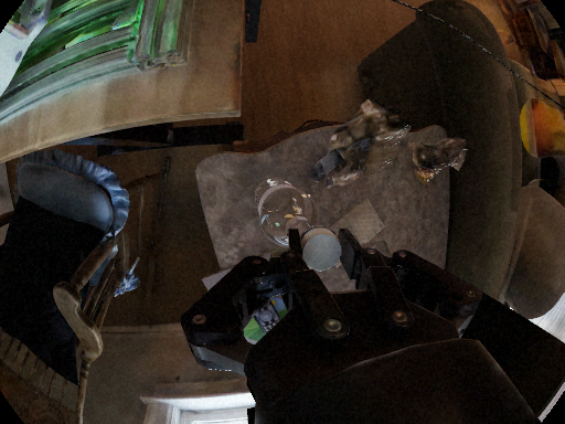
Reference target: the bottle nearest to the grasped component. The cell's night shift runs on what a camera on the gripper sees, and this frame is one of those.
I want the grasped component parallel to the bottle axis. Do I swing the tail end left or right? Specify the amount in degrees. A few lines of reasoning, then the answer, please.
Leading end at [318, 245]
10 mm back along its center line: [320, 250]
If it were straight, that would be at [322, 250]
The difference has a component of 2.0 px left
At about 1.35 px/mm, that's 2.0 / 1.35 = 1.5 mm
Its tail end leans asin(1.5 / 10) = 9° that way, so its leading end points right
=> Right, 9°

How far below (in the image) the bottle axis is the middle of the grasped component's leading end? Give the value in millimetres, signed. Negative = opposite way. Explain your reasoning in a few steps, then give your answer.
Leading end at [318, 245], bottle at [300, 232]
Gap along the axis ≈ 37.4 mm
Pushed straight on, it lands at [305, 230]
Its miss has a component of 1.8 px up in the image
Scale that way ≈ 1.07 px/mm
Offset = 1.8 / 1.07 = 1.7 mm
=> -1.7

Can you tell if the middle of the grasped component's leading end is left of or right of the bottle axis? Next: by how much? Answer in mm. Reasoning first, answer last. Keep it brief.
Leading end at [318, 245], bottle at [300, 232]
Gap along the axis ≈ 37.4 mm
Pushed straight on, it lands at [305, 230]
Its miss has a component of 5.0 px right
Scale that way ≈ 1.09 px/mm
Offset = 5.0 / 1.09 = 4.6 mm
=> Right, 4.6 mm
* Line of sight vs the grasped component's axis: 22°
